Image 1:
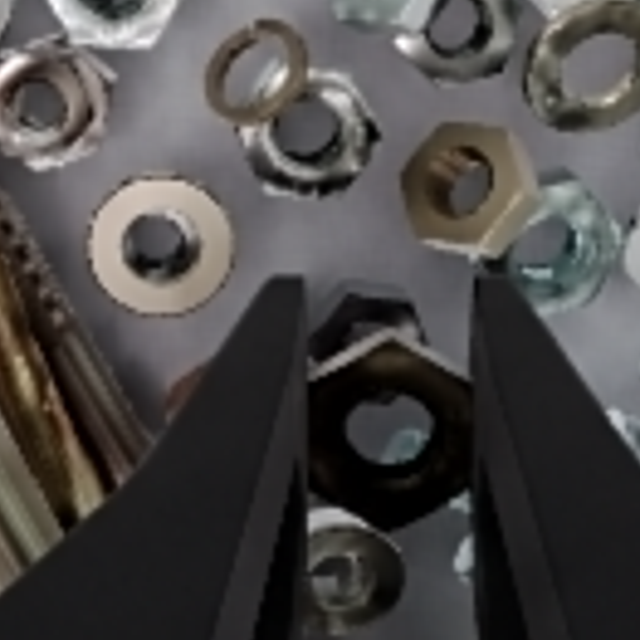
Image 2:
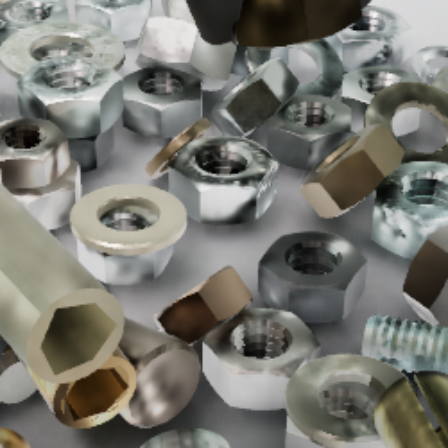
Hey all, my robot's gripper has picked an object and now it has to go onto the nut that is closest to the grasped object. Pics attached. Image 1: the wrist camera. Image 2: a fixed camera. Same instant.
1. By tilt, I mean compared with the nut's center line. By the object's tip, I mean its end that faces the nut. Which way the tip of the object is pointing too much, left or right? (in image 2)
It points too much to the right.
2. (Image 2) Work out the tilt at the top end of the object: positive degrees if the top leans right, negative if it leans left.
-11°
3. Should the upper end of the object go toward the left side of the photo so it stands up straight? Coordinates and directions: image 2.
No
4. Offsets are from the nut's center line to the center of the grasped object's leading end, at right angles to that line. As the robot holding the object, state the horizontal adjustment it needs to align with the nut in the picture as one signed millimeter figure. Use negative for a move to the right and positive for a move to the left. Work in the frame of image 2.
-4.1 mm
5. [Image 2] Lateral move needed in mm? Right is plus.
4.1 mm
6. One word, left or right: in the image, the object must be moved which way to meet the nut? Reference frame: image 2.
right
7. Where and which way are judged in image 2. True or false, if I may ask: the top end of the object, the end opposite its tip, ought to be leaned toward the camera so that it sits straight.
True
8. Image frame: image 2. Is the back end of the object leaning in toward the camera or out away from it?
away
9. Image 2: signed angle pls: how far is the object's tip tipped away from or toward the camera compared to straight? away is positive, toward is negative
-10°
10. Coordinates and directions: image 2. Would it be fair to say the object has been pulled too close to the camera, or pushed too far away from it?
pushed
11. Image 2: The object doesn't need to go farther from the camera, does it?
No, it doesn't.
